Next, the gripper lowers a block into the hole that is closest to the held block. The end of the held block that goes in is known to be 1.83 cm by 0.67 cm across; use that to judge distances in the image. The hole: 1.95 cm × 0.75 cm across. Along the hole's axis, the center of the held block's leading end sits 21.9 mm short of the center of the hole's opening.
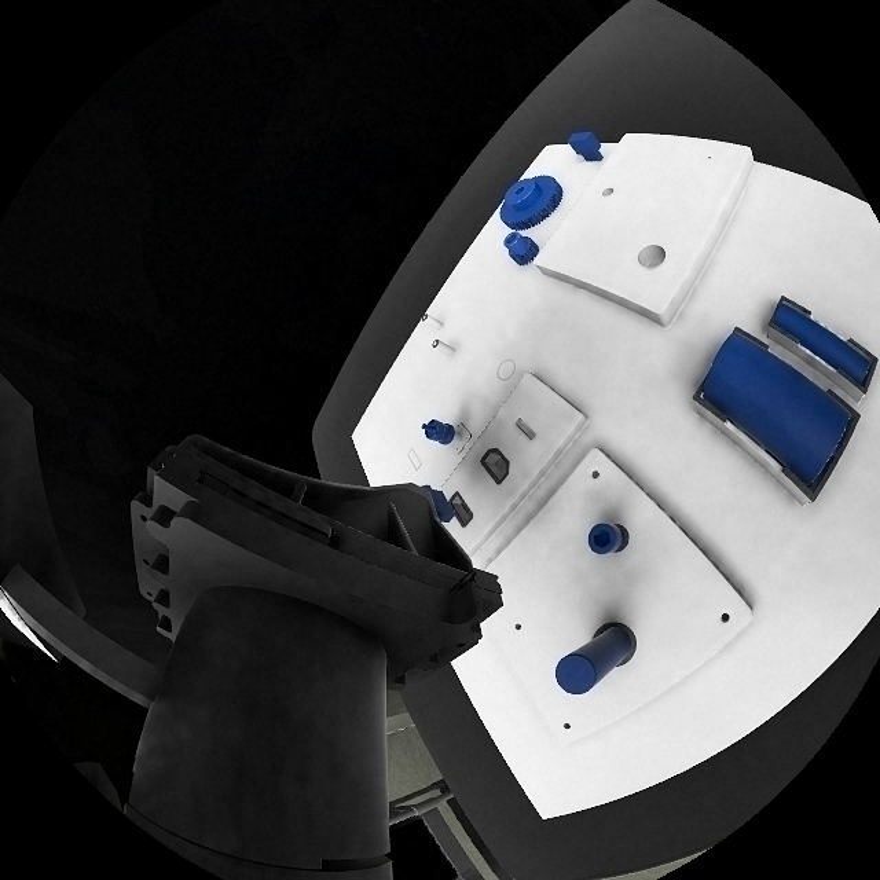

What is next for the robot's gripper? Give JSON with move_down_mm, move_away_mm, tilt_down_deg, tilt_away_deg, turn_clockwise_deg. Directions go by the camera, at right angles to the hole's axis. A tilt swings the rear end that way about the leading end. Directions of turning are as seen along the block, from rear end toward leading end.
{"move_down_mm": 0.2, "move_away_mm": 9.8, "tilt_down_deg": -1, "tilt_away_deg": 0, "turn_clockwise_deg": -3}
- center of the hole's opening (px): (460, 509)
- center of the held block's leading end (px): (445, 506)
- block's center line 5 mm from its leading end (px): (438, 505)
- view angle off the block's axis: 47 degrees
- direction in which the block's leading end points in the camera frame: [0.73, 0.23, 0.64]
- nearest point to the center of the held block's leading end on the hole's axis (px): (434, 505)
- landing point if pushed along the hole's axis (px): (471, 510)
